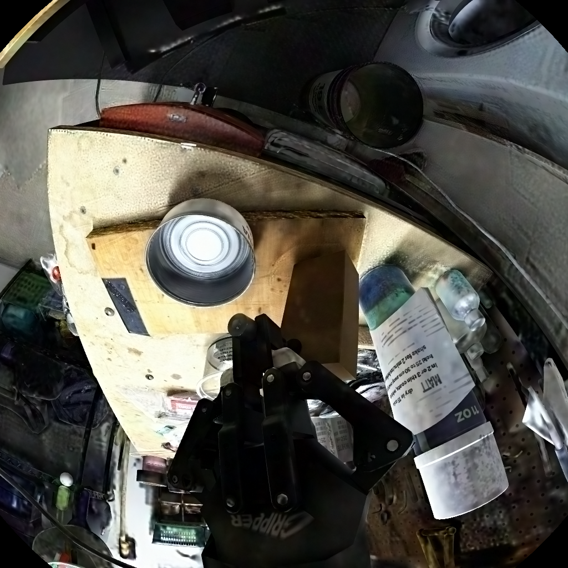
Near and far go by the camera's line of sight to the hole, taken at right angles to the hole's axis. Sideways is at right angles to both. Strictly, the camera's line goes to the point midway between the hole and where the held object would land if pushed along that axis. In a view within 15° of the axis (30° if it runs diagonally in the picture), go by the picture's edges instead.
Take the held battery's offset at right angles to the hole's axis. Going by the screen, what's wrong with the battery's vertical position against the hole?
It's low
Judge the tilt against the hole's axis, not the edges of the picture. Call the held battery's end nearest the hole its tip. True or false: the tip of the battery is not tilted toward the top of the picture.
False
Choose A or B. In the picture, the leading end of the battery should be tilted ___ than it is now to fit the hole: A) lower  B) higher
A
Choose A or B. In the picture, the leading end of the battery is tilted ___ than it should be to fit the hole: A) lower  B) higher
B
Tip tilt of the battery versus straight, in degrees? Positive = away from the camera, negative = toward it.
+12°
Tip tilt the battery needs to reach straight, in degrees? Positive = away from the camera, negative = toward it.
-12°
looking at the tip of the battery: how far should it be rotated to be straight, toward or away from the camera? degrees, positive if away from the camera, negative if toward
-12°
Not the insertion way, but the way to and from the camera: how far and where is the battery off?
6.0 mm too far from the camera
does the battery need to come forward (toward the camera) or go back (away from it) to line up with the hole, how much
forward, 6.0 mm
